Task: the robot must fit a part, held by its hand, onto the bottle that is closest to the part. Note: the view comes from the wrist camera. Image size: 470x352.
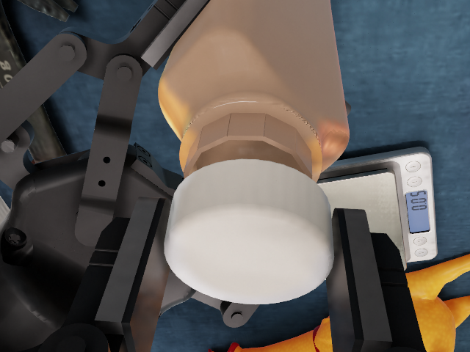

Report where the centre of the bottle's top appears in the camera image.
(247, 187)

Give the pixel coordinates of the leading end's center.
(251, 213)

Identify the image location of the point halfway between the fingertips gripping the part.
(248, 243)

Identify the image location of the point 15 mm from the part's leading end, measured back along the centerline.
(247, 263)

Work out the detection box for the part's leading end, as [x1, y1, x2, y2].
[172, 157, 330, 257]

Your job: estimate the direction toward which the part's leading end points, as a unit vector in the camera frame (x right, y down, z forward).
[0.08, -0.74, 0.67]

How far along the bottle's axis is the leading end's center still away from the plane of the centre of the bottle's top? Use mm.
10 mm

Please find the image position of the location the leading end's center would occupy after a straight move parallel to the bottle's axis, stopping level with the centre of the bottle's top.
(253, 188)

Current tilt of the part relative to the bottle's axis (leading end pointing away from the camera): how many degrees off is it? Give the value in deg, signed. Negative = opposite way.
-7

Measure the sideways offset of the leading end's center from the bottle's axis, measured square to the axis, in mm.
2 mm
